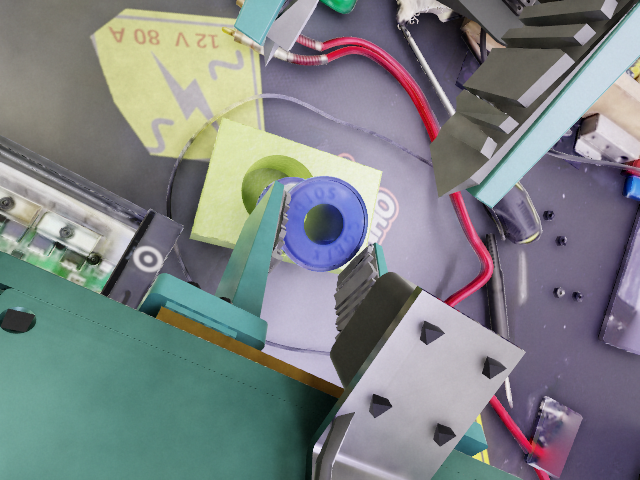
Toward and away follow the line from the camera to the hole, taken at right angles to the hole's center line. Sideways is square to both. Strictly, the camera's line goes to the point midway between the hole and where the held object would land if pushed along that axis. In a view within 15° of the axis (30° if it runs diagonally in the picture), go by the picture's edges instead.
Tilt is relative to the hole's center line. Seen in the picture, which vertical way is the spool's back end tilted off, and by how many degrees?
Down, 10°

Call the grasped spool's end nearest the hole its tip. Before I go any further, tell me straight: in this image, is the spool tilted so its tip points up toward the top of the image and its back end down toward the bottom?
Yes

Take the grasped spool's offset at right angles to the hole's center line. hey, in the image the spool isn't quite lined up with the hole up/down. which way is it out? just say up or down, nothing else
down

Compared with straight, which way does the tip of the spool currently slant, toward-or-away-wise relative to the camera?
Away from the camera
